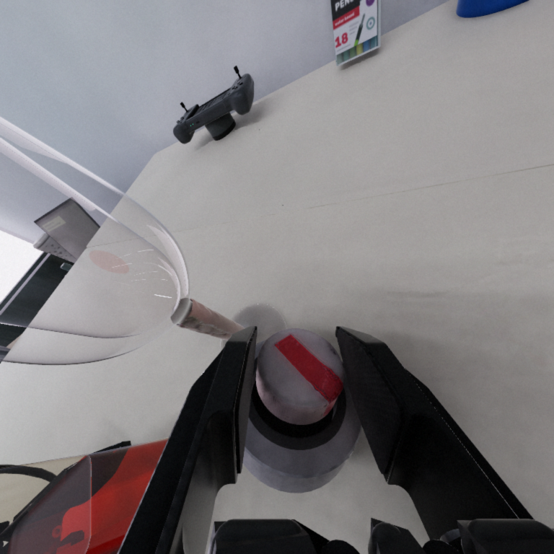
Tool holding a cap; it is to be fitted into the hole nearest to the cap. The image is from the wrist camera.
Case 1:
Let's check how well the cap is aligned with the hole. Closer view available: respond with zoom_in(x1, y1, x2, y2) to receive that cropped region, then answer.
zoom_in(190, 300, 380, 490)
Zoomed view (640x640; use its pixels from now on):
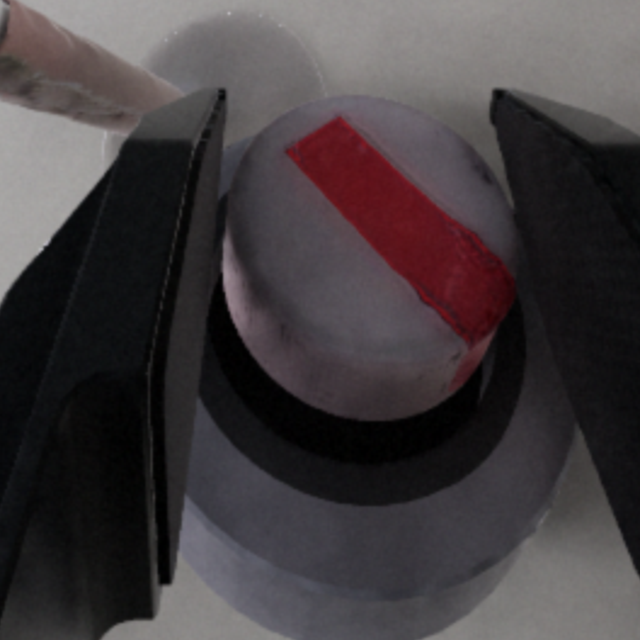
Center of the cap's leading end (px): (358, 261)
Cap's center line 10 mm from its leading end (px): (368, 222)
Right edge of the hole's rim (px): (498, 334)
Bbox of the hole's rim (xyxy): [206, 170, 496, 463]
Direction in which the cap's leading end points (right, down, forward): [-0.08, 0.82, 0.57]
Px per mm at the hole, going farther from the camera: 6.6
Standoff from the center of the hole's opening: 4.6 mm
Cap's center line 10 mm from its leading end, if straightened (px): (366, 218)
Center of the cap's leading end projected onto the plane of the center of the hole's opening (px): (354, 280)

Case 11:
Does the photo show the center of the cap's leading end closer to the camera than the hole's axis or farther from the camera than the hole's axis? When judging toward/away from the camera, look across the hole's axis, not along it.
Farther

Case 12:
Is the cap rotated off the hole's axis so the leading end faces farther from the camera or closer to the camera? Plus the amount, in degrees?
3° farther

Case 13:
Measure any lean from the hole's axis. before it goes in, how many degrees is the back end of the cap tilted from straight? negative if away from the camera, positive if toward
+3°
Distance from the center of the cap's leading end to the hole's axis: 1.8 mm
